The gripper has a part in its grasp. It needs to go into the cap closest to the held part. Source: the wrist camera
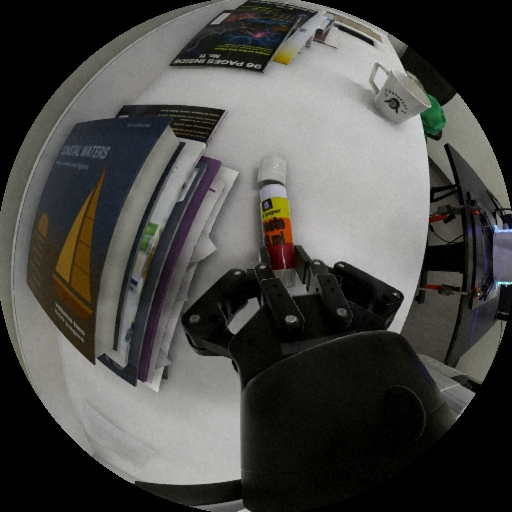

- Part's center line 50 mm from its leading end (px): [277, 234]
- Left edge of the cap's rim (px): [258, 184]
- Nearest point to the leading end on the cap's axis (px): [270, 188]
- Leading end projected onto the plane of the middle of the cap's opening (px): [272, 185]
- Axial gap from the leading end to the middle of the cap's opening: 0.0041 m
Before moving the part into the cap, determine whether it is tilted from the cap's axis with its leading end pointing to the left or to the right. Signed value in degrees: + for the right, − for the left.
-10
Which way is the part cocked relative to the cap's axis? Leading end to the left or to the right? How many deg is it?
Left, 10°
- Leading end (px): [272, 188]
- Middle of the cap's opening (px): [271, 185]
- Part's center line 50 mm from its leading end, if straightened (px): [268, 235]
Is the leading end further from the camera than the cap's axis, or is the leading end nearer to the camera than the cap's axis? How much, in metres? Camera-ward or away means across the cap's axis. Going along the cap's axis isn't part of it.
Unclear from this view: probably between 0.0090 m nearer and 0.0030 m further. I'd look again from closer, or from another side.
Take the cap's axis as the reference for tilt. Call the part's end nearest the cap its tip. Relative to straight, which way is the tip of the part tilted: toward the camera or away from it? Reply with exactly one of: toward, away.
away
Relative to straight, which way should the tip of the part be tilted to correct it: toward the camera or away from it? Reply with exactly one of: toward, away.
toward
